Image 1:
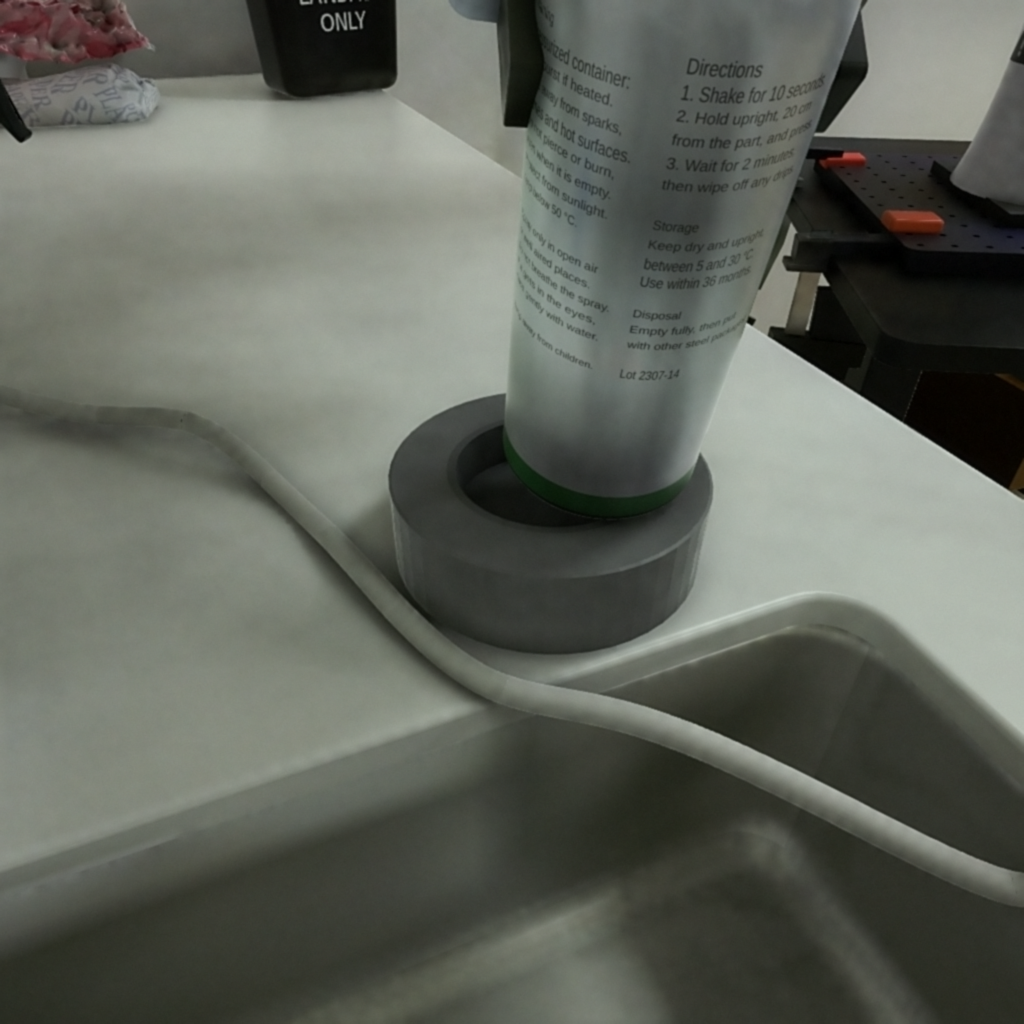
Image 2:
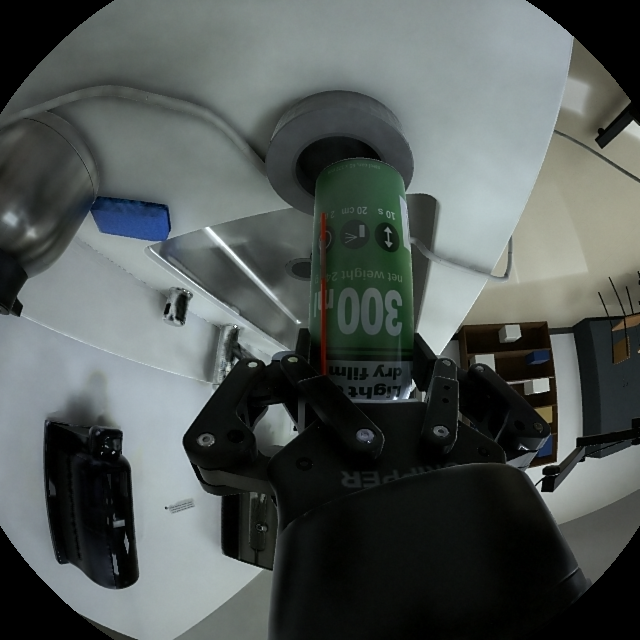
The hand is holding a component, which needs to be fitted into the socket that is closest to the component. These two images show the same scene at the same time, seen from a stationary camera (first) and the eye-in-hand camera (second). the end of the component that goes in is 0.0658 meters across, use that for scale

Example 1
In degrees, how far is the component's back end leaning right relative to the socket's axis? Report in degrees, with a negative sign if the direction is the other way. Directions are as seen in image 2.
0
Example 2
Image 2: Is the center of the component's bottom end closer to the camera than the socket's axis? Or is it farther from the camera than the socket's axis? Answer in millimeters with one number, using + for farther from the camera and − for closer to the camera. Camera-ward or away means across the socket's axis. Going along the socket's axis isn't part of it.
4.8
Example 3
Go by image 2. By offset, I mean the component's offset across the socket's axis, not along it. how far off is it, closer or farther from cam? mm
farther, 4.8 mm
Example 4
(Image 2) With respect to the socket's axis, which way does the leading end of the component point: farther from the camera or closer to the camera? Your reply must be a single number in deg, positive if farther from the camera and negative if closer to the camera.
-13
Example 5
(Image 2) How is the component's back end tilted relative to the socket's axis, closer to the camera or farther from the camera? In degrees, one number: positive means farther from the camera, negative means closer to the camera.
13
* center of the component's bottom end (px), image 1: (597, 449)
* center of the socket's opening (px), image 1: (550, 467)
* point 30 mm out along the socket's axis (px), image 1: (553, 392)
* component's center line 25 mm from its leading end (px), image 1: (608, 395)
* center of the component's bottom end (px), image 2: (359, 184)
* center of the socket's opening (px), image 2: (339, 172)
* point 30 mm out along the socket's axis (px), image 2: (338, 198)
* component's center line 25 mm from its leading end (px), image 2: (360, 211)
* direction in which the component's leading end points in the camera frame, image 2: [0.04, -0.99, 0.13]
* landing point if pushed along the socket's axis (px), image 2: (359, 177)
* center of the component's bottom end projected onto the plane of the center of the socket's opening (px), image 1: (595, 470)
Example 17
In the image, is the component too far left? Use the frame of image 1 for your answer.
No
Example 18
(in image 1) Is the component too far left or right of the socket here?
right
